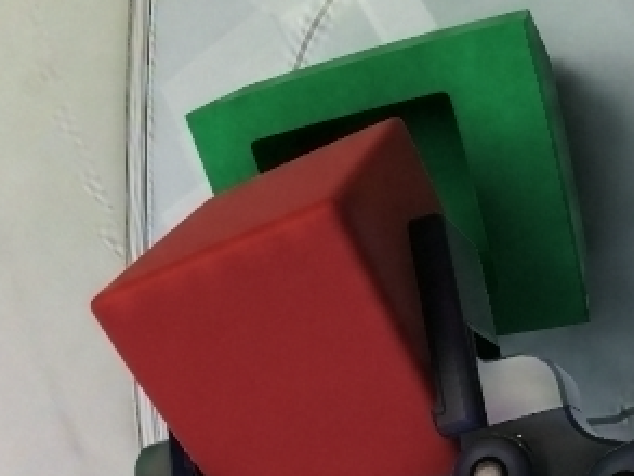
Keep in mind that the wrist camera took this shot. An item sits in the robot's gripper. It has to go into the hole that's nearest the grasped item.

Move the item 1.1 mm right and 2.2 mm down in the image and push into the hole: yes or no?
No. That move goes the wrong way. Twist the item 9° clockwise, as seen from its back end. Move the item 1.1 mm right and 2.2 mm up in the image. Then slide it straight in.

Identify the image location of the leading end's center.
(348,258)

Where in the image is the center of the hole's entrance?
(374,216)

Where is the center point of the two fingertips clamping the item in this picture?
(311,264)

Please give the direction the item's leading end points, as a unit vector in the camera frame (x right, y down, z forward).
[0.21, -0.44, 0.87]

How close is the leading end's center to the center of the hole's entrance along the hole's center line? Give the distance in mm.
19.9 mm

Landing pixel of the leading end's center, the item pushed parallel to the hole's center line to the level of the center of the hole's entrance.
(370,224)

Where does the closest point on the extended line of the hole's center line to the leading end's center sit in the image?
(353,249)
